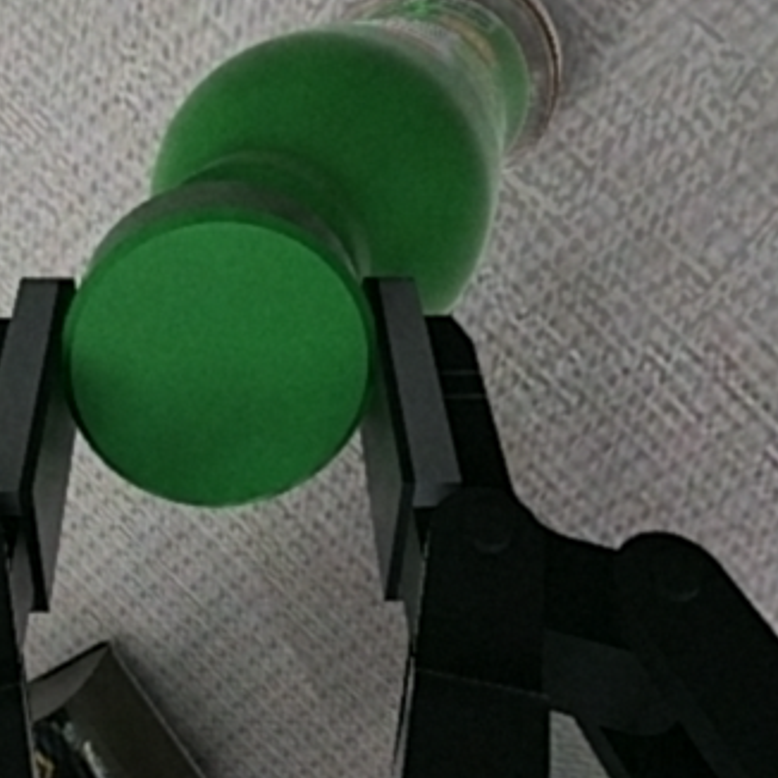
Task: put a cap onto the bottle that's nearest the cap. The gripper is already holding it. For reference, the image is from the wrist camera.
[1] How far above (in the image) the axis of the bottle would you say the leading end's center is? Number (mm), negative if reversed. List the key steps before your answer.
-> Leading end at (220, 319), bottle at (241, 278)
Gap along the axis ≈ 10.1 mm
Pushed straight on, it lands at (241, 297)
Its miss has a component of 19.2 px toward the bottom of the picture
Scale that way ≈ 6.44 px/mm
Offset = 19.2 / 6.44 = 3.0 mm
Answer: -3.0
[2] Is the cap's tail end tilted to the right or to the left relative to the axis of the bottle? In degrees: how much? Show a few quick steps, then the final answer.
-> Leading end at (220, 319)
10 mm back along its center line: (220, 344)
If it were straight, that would be at (196, 344)
The difference has a component of 22.7 px to the right
At about 7.26 px/mm, that's 22.7 / 7.26 = 3.1 mm
Its tail end leans asin(3.1 / 10) = 18° that way, so its leading end points to the left
Answer: right, 18°
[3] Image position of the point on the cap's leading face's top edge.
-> (217, 180)
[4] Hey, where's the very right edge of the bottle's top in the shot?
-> (351, 285)
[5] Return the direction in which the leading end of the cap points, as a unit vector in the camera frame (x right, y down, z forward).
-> [-0.09, -0.19, 0.98]
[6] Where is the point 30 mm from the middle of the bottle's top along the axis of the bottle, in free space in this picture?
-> (170, 350)
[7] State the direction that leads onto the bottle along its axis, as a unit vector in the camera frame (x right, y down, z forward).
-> [0.22, -0.19, 0.96]
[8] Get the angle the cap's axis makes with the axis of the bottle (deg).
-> 18°
